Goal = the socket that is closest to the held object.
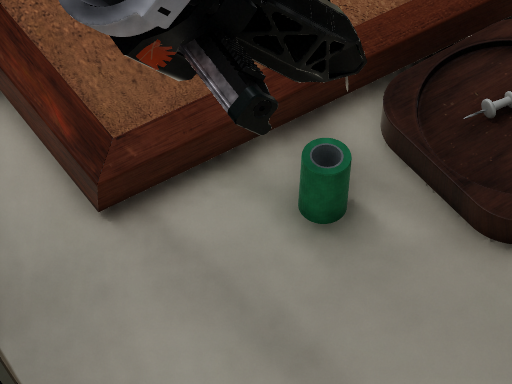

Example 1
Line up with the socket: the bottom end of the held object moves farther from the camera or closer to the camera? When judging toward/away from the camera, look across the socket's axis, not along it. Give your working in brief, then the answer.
Leading end at (347, 91), socket at (326, 155)
Gap along the axis ≈ 29.2 mm
Pushed straight in, it lands at (342, 146)
Its miss has a component of 11.1 px farther from the camera
Scale that way ≈ 1.98 px/mm
Offset = 11.1 / 1.98 = 5.6 mm
=> Closer
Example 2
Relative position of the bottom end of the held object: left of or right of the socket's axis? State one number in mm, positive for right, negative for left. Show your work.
Leading end at (347, 91), socket at (326, 155)
Gap along the axis ≈ 29.2 mm
Pushed straight in, it lands at (342, 146)
Its miss has a component of 14.9 px right
Scale that way ≈ 2.69 px/mm
Offset = 14.9 / 2.69 = 5.5 mm
=> +5.5
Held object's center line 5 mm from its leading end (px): (346, 81)
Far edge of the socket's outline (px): (327, 144)
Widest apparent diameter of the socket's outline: 30 px
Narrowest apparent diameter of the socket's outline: 22 px
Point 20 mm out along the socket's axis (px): (329, 118)
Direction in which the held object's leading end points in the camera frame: [0.08, 0.67, 0.73]
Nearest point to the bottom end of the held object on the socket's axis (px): (331, 101)
